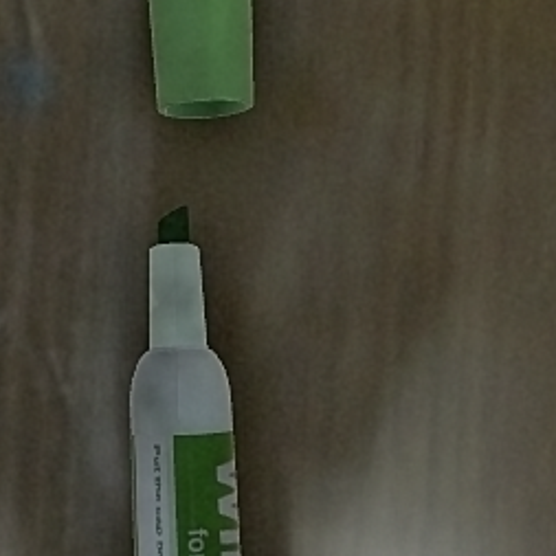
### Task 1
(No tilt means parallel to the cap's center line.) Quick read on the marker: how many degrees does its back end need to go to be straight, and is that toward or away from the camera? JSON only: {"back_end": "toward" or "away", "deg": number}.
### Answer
{"back_end": "away", "deg": 5}
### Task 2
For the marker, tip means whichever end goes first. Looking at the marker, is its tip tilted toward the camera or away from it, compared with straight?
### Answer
away
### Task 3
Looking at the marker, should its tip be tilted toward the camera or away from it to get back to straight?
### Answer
toward
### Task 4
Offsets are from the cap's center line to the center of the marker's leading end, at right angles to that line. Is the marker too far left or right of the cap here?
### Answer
left
